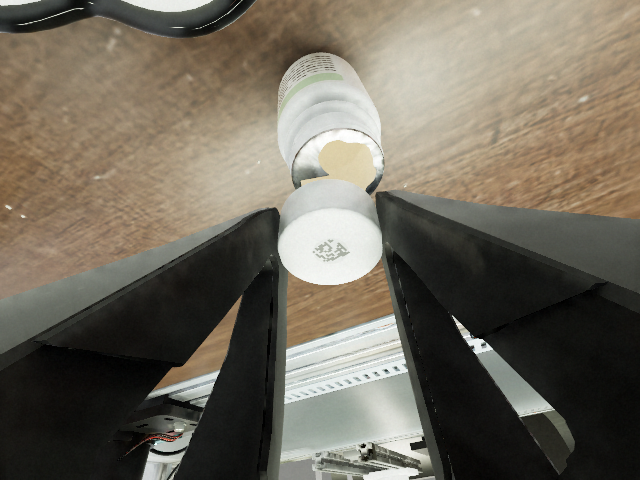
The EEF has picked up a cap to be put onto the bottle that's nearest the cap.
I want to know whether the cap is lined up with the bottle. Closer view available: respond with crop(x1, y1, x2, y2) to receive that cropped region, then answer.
crop(220, 110, 460, 350)
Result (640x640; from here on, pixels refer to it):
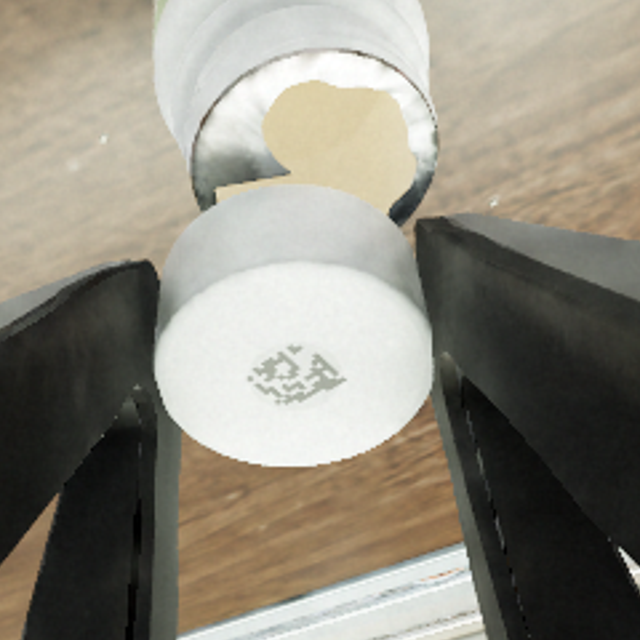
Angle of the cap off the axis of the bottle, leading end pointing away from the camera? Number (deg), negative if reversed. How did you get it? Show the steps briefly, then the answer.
If it were straight, the cap would be seen about 43° from end-on
It's seen about 38° from end-on
Its tail end leans 43 - 38 = 5° nearer to the camera, so its leading end points further from the camera
Final answer: 5
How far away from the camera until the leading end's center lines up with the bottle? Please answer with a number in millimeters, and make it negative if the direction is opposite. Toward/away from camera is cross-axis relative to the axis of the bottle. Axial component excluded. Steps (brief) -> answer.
Leading end at (289, 296), bottle at (315, 171)
Gap along the axis ≈ 2.3 mm
Pushed straight on, it lands at (287, 280)
Its miss has a component of 100.4 px further from the camera
Scale that way ≈ 8.24 px/mm
Offset = 100.4 / 8.24 = 12.2 mm
Final answer: -12.2
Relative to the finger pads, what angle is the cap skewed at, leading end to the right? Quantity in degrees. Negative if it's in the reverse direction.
0
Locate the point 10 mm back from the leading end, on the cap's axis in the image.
(294, 364)
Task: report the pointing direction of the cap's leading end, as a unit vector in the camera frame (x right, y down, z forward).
[-0.02, -0.66, 0.75]
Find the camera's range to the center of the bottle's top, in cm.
7.2 cm
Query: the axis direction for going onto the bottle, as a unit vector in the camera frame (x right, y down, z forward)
[-0.09, -0.72, 0.69]
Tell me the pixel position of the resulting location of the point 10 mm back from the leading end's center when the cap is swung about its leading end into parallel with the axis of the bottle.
(302, 370)
